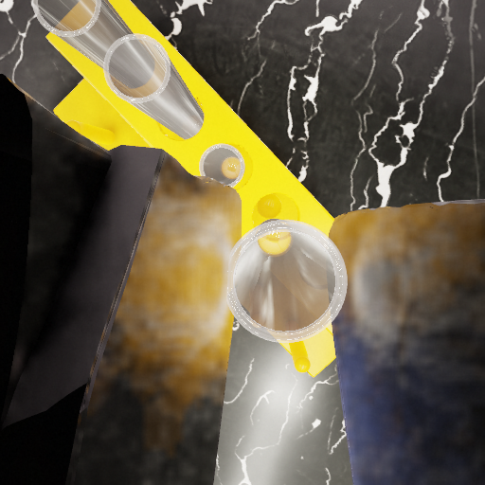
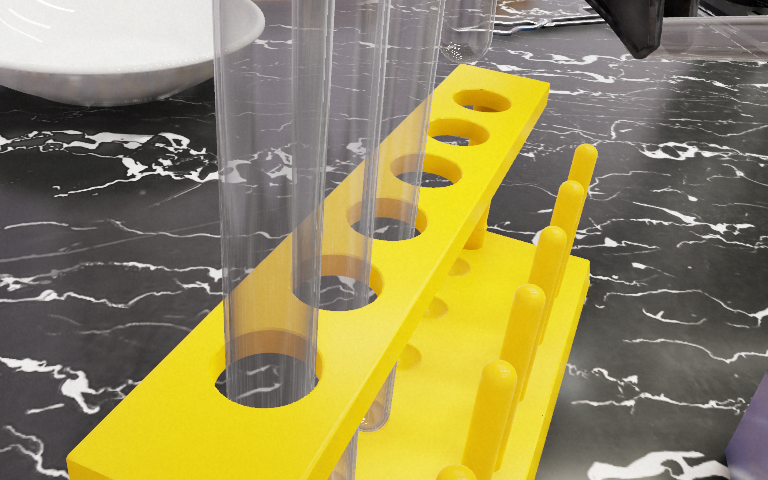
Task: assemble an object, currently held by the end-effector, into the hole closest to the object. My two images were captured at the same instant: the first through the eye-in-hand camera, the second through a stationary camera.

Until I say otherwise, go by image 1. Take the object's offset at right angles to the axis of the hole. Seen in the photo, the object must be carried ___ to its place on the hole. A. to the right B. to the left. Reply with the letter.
A
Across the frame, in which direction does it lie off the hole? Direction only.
left
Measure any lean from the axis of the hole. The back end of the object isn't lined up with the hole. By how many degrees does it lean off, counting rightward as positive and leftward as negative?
-2°
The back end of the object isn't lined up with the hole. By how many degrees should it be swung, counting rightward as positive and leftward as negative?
+2°
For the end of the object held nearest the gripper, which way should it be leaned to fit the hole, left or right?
right
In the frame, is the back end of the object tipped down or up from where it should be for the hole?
up
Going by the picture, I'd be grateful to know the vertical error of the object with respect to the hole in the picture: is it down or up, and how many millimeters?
Down, 5.3 mm
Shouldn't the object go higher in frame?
Yes
